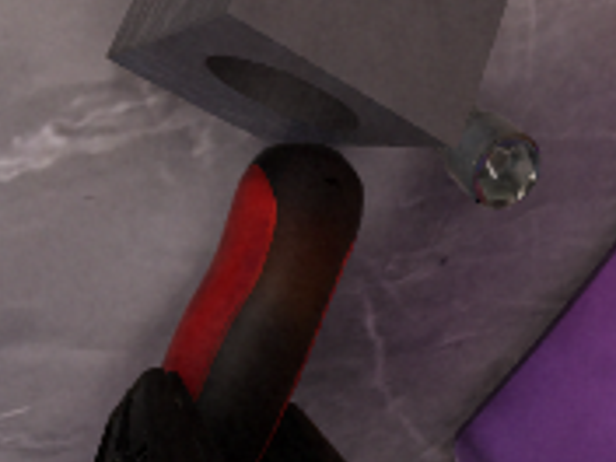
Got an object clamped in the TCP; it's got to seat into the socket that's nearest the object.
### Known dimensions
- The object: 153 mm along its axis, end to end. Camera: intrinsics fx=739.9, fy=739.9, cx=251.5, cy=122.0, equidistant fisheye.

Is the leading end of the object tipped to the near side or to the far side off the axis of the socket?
Far side
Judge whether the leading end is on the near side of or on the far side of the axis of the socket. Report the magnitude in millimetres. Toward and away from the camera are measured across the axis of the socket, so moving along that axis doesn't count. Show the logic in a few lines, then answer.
Leading end at (321, 150), socket at (282, 95)
Gap along the axis ≈ 4.0 mm
Pushed straight in, it lands at (331, 127)
Its miss has a component of 11.0 px to the far side
Scale that way ≈ 1.53 px/mm
Offset = 11.0 / 1.53 = 7.2 mm
=> 7.2 mm to the far side
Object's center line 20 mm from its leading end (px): (273, 269)
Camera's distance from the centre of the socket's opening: 11.0 cm
